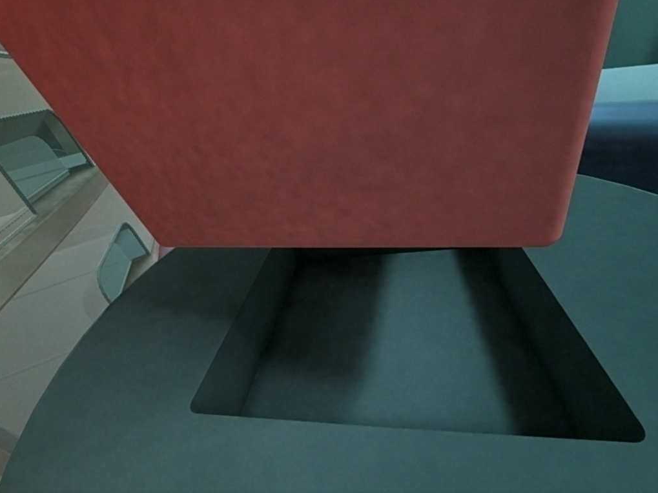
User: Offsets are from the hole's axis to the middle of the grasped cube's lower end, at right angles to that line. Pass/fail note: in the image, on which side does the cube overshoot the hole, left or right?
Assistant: Left
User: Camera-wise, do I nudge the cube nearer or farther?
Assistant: nearer
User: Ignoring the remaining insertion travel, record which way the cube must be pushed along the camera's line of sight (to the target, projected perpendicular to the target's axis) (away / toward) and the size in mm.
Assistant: Toward, 10.6 mm
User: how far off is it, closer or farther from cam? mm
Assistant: farther, 10.6 mm
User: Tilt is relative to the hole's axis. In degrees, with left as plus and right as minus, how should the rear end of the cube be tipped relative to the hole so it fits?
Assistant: -4°
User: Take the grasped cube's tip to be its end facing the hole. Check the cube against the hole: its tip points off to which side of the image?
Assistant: Right
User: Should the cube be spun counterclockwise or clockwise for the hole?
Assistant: Counterclockwise
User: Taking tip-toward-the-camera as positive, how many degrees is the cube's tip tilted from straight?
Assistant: -4 degrees
